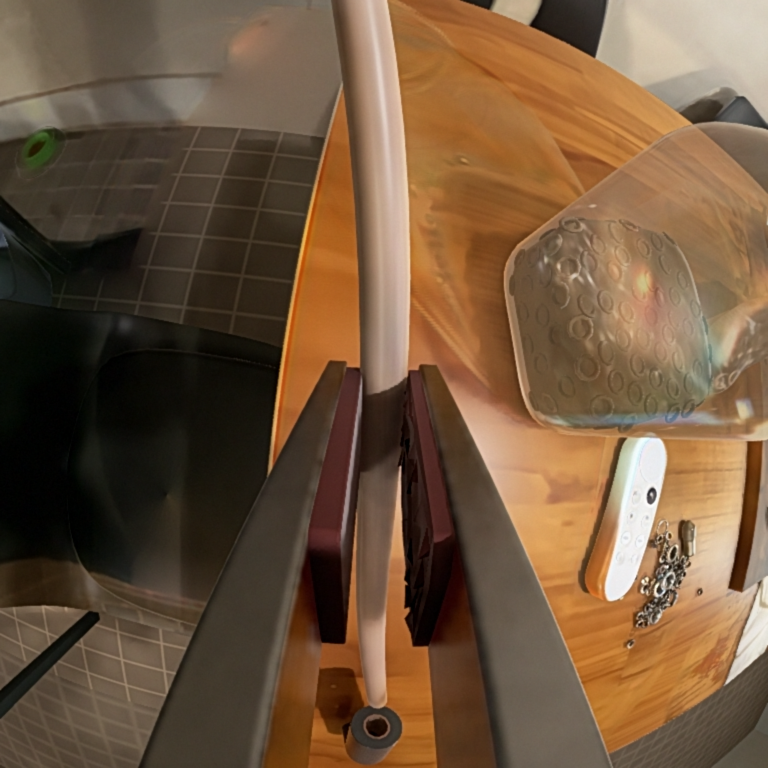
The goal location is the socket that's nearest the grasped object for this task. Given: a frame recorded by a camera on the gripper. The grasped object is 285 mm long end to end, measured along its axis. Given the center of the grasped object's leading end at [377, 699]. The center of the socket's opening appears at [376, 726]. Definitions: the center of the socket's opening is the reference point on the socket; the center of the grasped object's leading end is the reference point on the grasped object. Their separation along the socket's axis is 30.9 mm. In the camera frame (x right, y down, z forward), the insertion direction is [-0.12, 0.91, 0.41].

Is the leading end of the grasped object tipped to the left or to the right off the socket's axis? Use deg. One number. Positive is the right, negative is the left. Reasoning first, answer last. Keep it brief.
Leading end at [377, 699]
50 mm back along its center line: [373, 658]
If it were straight, that would be at [393, 656]
The difference has a component of 17.6 px to the left
At about 2.88 px/mm, that's 17.6 / 2.88 = 6.1 mm
Its tail end leans asin(6.1 / 50) = 7° that way, so its leading end points to the right
Answer: 7

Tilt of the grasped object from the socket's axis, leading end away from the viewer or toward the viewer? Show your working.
Leading end at [377, 699]
50 mm back along its center line: [373, 658]
If it were straight, that would be at [393, 656]
The difference has a component of 8.2 px toward the viewer
At about 2.42 px/mm, that's 8.2 / 2.42 = 3.4 mm
Its tail end leans asin(3.4 / 50) = 4° that way, so its leading end points away from the viewer
Answer: Away

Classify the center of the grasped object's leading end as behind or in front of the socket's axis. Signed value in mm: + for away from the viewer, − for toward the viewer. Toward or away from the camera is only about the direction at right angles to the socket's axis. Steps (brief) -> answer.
Leading end at [377, 699], socket at [376, 726]
Gap along the axis ≈ 30.9 mm
Pushed straight in, it lands at [370, 717]
Its miss has a component of 6.3 px away from the viewer
Scale that way ≈ 1.71 px/mm
Offset = 6.3 / 1.71 = 3.7 mm
Answer: 3.7

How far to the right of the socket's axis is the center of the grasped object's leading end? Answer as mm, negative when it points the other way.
-4.8
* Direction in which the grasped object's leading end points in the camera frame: [0.01, 0.90, 0.43]
